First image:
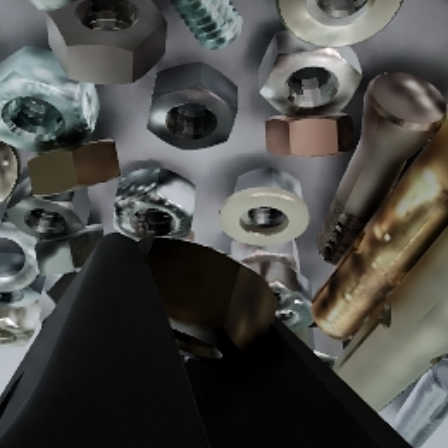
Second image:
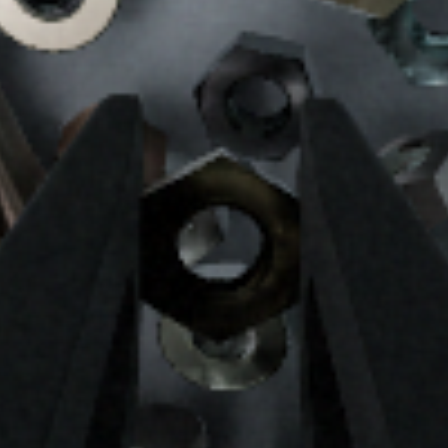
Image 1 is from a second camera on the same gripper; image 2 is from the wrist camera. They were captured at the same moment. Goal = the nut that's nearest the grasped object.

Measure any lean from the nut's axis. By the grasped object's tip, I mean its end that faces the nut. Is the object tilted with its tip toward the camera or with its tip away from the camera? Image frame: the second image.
It's tilted 19° with its tip away from the camera.
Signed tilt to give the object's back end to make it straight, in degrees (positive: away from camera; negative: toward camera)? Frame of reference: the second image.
+19°
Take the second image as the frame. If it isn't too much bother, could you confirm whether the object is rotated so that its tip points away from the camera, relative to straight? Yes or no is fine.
Yes
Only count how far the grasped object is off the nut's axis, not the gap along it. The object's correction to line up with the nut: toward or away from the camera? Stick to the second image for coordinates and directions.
Toward
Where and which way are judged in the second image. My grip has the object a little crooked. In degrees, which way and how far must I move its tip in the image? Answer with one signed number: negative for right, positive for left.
-4°
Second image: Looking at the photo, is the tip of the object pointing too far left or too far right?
It's pointing too far left.
